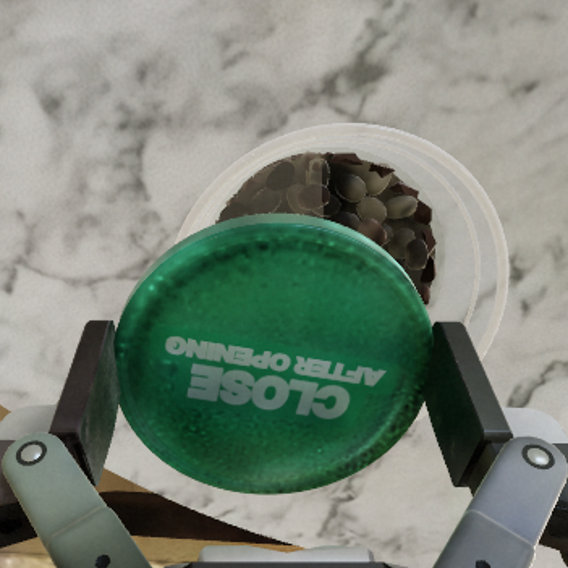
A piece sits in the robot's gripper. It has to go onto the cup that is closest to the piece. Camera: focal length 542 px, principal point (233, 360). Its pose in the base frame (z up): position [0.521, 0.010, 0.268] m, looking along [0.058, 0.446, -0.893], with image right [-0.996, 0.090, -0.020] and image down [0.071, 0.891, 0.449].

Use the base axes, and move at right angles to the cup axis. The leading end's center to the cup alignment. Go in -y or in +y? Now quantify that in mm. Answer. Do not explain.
-y, 11.5 mm

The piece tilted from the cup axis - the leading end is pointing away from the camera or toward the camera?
Toward

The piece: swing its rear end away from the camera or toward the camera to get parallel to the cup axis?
Toward

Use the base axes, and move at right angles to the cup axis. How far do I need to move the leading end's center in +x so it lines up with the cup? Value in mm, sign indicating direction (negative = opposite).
-19.5

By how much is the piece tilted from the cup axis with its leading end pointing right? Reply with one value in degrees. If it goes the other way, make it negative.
1

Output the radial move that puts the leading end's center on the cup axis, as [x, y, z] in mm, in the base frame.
[-19.5, -11.5, 0.0]

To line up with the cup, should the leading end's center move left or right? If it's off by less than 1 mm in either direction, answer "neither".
Right

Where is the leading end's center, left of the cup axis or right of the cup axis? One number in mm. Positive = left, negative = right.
21.2

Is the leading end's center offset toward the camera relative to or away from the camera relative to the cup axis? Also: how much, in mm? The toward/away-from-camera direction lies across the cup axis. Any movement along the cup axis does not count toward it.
Away, 8.0 mm

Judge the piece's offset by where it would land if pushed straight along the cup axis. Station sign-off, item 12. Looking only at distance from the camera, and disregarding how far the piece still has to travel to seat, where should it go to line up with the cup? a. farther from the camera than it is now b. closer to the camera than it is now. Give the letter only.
b

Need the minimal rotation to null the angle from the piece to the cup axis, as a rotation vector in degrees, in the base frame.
[6, 0, 0]

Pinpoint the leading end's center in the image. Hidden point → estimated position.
(270, 366)

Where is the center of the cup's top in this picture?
(334, 308)

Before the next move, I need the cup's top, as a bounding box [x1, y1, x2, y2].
[165, 123, 511, 446]

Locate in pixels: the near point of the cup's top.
(299, 129)

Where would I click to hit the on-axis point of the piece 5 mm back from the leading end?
(271, 376)

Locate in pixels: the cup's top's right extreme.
(511, 265)

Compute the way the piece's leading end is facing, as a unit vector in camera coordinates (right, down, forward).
[0.01, -0.53, 0.85]

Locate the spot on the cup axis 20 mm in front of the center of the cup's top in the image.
(346, 336)

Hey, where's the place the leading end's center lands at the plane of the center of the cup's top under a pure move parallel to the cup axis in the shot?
(268, 349)

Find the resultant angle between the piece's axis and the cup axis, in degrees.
6°
